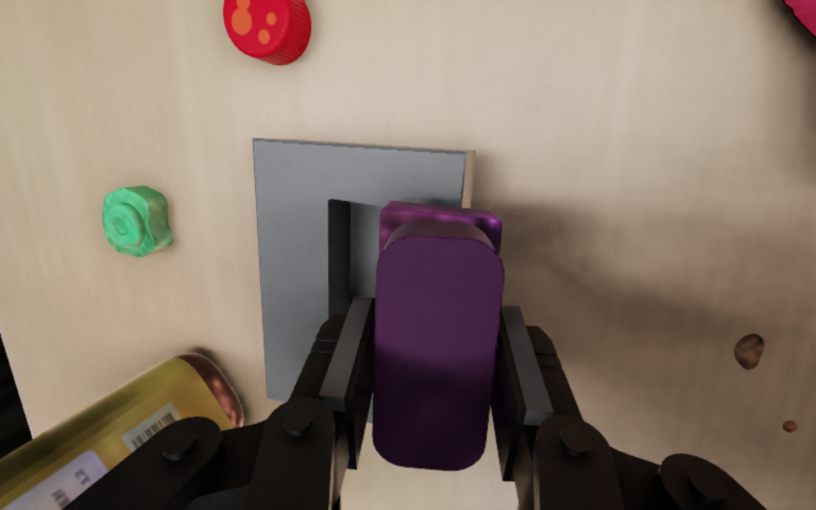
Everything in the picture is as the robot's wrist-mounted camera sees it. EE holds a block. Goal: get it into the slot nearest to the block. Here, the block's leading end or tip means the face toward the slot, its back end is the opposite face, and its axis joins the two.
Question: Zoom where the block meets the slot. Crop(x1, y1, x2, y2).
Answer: crop(270, 40, 660, 430)
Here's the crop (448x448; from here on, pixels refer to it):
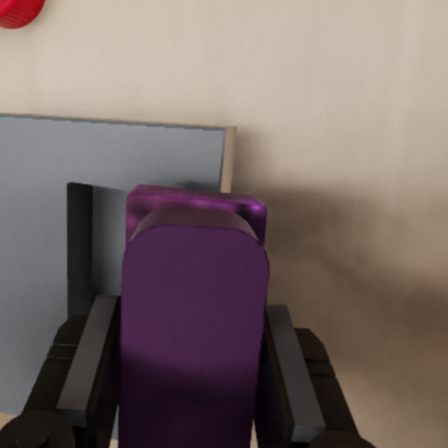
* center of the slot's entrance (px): (112, 287)
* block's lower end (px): (188, 305)
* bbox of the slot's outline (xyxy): [66, 181, 167, 385]
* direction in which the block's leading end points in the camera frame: [0.07, -0.26, 0.96]
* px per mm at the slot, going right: 2.9
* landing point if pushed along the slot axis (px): (198, 286)
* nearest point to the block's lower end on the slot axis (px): (93, 305)
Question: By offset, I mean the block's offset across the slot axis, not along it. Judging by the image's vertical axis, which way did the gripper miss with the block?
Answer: Up
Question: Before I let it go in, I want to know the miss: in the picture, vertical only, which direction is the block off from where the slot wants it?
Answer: Up
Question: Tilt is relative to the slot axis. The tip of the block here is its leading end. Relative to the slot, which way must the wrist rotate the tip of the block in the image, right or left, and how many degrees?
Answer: Right, 11 degrees
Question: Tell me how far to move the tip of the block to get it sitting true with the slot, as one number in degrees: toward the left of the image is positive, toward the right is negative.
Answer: -11°
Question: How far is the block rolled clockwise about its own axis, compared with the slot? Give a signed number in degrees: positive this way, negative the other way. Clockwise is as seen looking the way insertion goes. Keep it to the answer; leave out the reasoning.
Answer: -1
